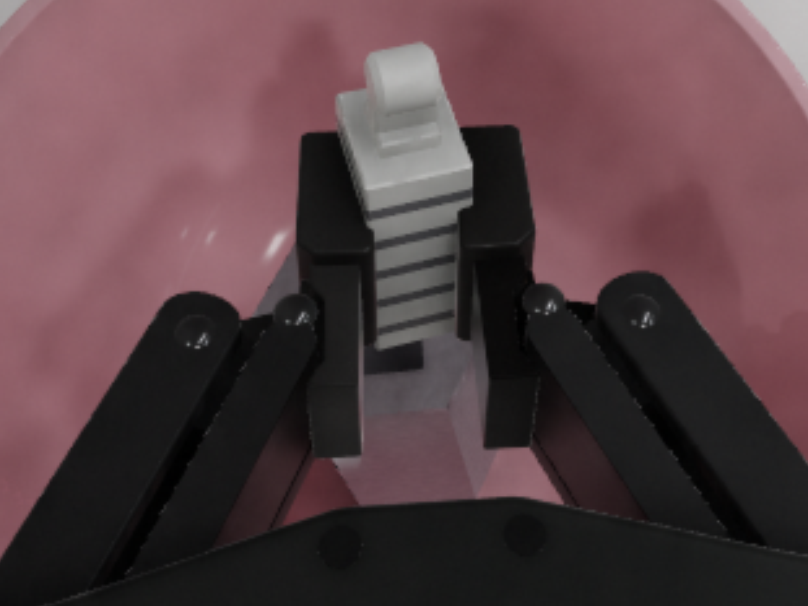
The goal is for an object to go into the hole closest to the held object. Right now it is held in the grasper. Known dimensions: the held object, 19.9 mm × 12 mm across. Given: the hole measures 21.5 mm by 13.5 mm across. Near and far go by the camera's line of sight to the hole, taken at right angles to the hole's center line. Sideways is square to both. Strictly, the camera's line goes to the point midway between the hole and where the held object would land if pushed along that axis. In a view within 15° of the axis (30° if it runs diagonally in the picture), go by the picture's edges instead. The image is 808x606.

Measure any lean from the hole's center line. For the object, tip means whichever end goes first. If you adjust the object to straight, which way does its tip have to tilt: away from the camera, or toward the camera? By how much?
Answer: Away from the camera, 7 degrees
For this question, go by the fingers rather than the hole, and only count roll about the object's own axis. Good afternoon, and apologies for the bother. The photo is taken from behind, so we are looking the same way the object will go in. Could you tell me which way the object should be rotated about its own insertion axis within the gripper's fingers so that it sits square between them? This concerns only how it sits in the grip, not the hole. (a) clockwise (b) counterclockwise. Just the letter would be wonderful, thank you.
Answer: a
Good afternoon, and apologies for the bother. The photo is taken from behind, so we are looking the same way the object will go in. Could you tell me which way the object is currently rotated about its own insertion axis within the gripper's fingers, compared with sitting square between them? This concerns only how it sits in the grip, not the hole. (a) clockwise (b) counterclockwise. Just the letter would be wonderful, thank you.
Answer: b
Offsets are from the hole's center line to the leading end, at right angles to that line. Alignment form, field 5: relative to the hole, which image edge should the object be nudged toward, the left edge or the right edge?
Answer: Left edge
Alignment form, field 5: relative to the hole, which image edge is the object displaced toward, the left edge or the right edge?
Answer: Right edge
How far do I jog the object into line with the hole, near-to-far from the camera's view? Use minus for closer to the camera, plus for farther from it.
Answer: +14 mm
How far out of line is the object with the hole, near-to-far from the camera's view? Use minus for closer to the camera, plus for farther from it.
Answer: -14 mm
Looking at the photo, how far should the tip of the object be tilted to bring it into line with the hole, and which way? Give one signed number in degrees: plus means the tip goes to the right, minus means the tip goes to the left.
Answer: 10°
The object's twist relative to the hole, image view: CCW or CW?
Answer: CCW
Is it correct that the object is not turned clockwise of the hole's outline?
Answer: Yes
